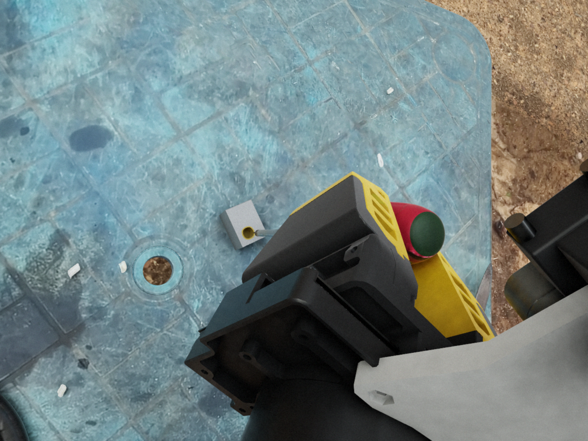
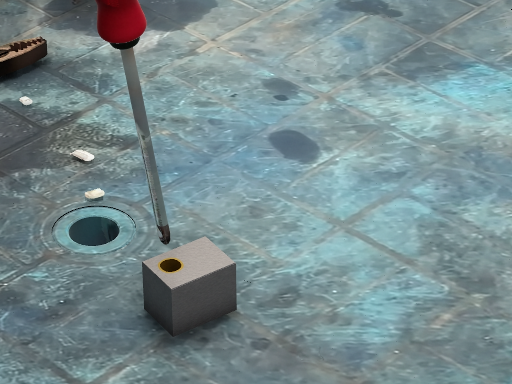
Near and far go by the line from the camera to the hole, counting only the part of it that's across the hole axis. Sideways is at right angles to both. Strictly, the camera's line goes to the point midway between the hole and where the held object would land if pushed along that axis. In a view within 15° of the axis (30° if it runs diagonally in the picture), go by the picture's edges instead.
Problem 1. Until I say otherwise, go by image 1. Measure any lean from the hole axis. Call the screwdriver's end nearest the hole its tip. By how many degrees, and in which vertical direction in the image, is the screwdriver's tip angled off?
8° up
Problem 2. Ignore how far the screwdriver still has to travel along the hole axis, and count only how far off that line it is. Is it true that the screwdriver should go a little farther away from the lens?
No
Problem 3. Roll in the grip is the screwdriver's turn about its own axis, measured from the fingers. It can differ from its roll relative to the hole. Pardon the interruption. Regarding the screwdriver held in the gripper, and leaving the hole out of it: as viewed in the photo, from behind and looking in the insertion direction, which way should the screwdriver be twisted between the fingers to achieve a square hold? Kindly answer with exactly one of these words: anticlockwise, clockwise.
anticlockwise
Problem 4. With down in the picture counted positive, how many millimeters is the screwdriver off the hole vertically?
3 mm
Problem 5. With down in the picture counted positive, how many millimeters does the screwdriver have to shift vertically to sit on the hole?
-3 mm
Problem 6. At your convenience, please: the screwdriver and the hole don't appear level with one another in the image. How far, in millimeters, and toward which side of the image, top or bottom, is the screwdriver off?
Toward the bottom, 3 mm
